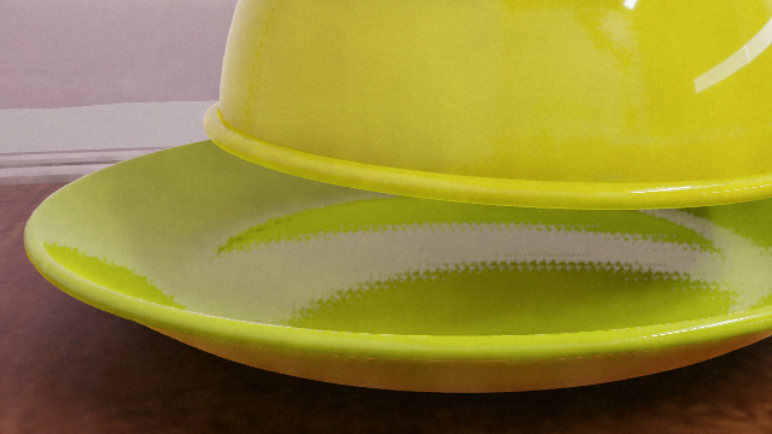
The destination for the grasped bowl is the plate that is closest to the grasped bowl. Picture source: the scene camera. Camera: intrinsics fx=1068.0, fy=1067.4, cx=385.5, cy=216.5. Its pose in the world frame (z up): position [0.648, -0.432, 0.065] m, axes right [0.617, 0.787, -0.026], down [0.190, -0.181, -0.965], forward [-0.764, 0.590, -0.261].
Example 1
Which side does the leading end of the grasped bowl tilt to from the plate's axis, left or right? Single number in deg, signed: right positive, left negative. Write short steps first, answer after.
Leading end at (509, 135)
20 mm back along its center line: (517, 30)
If it were straight, that would be at (510, 30)
The difference has a component of 7.0 px right
At about 5.38 px/mm, that's 7.0 / 5.38 = 1.3 mm
Its back end leans asin(1.3 / 20) = 4° that way, so its leading end points left
Answer: -4
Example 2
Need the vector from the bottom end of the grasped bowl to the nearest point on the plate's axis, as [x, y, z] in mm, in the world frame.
[0.6, -12.9, 0.0]
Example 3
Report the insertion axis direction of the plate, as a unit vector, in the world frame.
[0.00, 0.00, -1.00]
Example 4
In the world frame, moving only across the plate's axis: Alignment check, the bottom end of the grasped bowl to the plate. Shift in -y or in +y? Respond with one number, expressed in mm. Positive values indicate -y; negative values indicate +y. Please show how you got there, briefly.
Move right ≈ -9.0 mm, along [0.69, 0.73, 0.00]
Move away from the camera ≈ -9.2 mm, along [-0.73, 0.69, 0.00]
y: -9.0 × 0.73 + -9.2 × 0.69 = -12.9 mm
Answer: +12.9
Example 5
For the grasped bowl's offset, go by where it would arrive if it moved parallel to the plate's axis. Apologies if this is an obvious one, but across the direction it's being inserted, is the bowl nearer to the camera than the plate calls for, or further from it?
further
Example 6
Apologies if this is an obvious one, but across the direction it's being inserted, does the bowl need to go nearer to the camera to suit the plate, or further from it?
nearer
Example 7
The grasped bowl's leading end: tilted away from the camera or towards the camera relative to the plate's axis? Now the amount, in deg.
Towards, 1°
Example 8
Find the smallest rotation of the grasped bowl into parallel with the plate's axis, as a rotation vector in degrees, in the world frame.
[3, -2, 0]
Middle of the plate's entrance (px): (461, 186)
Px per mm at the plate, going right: 5.4
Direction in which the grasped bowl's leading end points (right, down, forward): [-0.04, 0.97, 0.26]
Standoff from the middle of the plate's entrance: 7.7 mm
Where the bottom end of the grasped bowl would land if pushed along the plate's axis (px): (509, 174)
